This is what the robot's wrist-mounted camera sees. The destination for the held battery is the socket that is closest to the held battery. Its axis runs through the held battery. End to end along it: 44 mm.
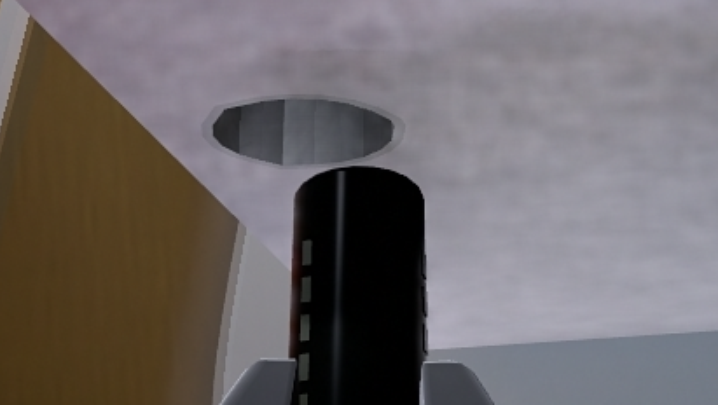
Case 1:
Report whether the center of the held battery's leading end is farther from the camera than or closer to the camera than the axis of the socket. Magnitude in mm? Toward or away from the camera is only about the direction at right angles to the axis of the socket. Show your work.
Leading end at (359, 181), socket at (301, 133)
Gap along the axis ≈ 5.8 mm
Pushed straight in, it lands at (359, 113)
Its miss has a component of 20.7 px closer to the camera
Scale that way ≈ 4.47 px/mm
Offset = 20.7 / 4.47 = 4.6 mm
=> 4.6 mm closer
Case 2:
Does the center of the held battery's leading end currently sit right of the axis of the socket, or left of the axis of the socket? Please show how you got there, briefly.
Leading end at (359, 181), socket at (301, 133)
Gap along the axis ≈ 5.8 mm
Pushed straight in, it lands at (359, 113)
Its miss has a component of 58.0 px right
Scale that way ≈ 12.2 px/mm
Offset = 58.0 / 12.2 = 4.8 mm
=> Right
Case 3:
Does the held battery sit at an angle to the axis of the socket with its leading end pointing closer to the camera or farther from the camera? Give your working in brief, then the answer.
If it were straight, the held battery would be seen about 71° from end-on
It's seen about 60° from end-on
Its tail end leans 71 - 60 = 11° closer to the camera, so its leading end points farther from the camera
=> Farther
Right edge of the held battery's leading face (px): (421, 182)
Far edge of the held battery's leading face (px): (357, 212)
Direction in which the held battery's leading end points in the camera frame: [-0.02, -0.77, 0.63]
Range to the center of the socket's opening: 14.2 cm
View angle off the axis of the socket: 69 deg
